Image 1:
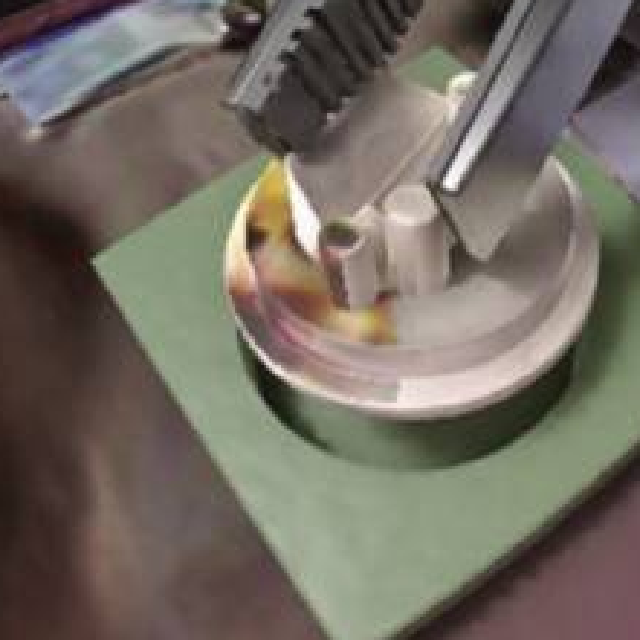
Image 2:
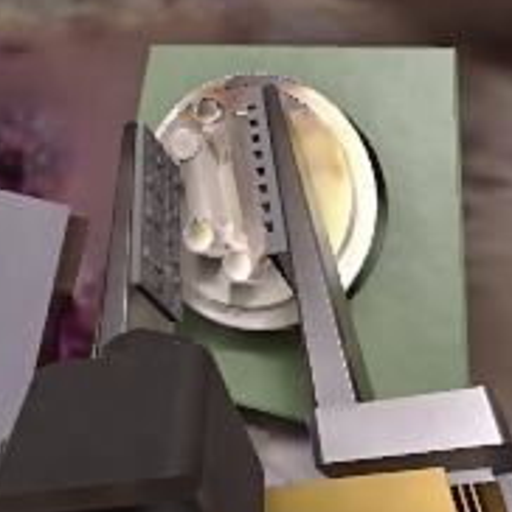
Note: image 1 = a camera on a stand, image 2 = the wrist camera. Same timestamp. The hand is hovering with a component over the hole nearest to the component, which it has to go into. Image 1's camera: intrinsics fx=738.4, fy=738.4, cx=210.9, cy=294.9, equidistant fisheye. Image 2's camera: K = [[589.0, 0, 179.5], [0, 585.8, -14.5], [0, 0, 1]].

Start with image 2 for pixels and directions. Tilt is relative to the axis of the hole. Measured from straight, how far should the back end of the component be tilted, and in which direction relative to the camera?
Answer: 4°, away from the camera
